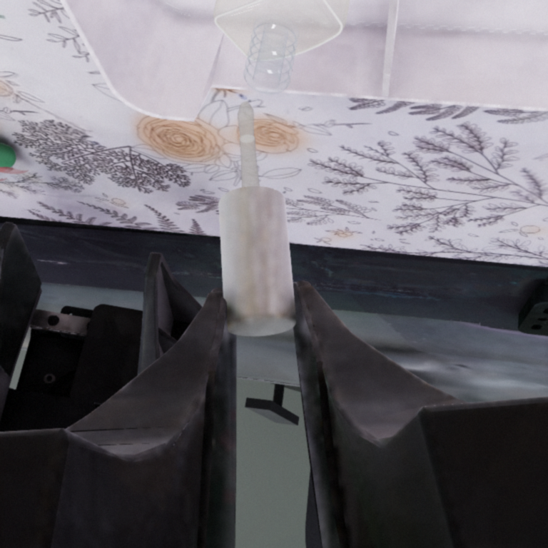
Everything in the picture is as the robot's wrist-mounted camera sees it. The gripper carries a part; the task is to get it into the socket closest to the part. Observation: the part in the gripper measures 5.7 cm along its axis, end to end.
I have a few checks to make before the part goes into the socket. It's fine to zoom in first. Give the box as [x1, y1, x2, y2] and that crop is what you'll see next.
[170, 30, 360, 220]
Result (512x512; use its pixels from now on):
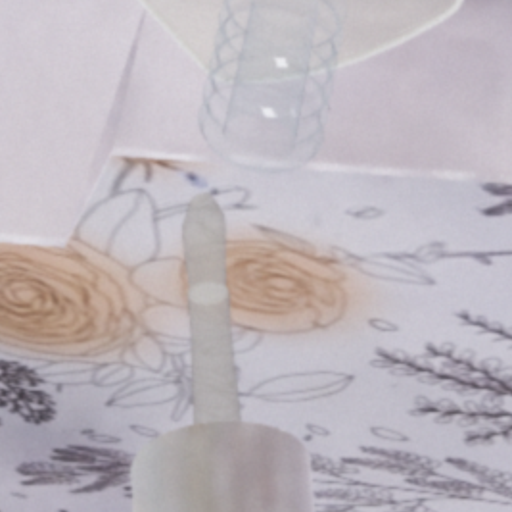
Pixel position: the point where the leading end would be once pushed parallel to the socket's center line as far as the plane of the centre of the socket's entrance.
[209, 160]
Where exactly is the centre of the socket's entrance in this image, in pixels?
[258, 138]
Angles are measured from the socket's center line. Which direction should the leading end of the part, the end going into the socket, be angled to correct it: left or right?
right
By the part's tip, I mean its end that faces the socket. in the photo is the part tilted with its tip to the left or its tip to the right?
left
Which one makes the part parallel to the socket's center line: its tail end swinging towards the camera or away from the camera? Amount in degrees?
3.0° away
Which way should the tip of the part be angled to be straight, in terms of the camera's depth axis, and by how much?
Toward the camera, 3.0°
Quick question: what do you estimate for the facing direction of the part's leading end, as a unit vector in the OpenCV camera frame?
[-0.08, -0.93, 0.35]
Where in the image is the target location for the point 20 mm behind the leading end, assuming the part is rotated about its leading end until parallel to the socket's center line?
[161, 391]
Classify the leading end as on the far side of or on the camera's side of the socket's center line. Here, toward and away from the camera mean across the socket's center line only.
far side
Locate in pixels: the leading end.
[201, 199]
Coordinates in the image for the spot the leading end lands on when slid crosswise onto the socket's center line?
[250, 178]
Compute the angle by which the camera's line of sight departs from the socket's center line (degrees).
53.9
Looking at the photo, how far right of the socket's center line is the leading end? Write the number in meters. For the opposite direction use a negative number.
-0.0040
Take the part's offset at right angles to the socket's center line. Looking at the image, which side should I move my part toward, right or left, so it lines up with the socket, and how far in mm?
Right, 4.0 mm
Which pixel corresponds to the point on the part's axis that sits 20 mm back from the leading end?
[215, 391]
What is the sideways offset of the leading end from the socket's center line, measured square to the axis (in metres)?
0.0063
